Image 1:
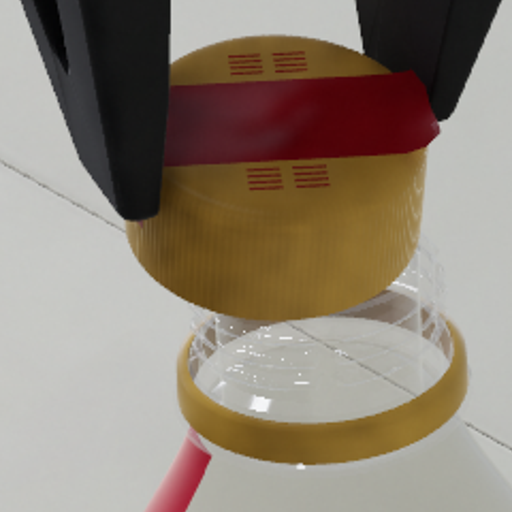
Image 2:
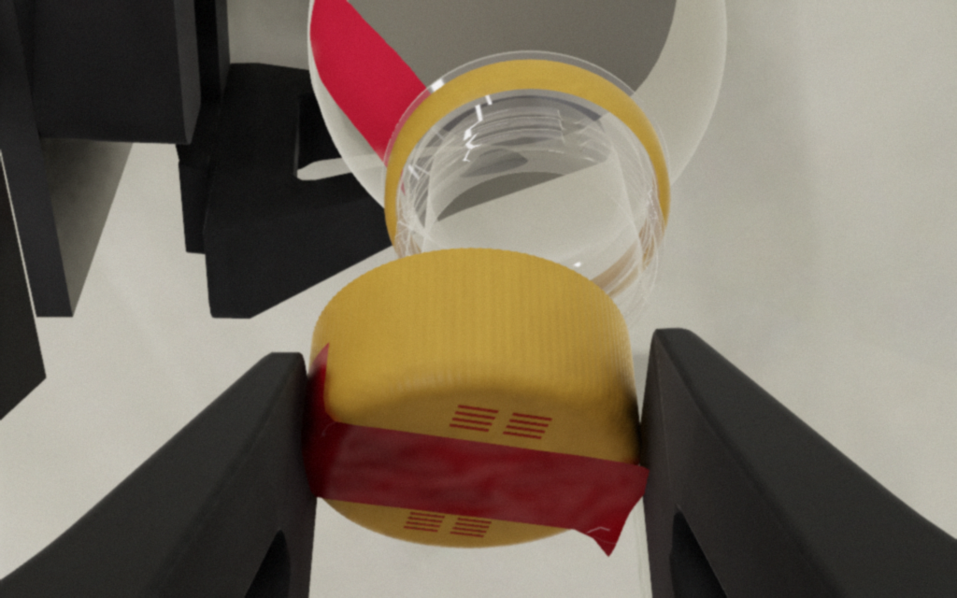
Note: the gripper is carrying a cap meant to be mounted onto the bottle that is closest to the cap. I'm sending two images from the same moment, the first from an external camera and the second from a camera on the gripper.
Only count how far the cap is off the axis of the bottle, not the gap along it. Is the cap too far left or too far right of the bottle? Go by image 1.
left
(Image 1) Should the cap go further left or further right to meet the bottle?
right
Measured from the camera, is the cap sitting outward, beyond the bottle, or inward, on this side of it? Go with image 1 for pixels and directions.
Inward
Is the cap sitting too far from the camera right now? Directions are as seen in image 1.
No
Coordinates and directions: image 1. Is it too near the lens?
Yes
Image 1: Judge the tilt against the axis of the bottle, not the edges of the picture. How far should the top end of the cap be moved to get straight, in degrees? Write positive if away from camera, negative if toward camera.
+13°
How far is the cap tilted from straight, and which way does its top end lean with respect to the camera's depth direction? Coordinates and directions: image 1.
13 degrees, top end toward the camera
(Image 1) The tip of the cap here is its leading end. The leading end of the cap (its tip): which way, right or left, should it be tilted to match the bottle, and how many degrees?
Right, 6°
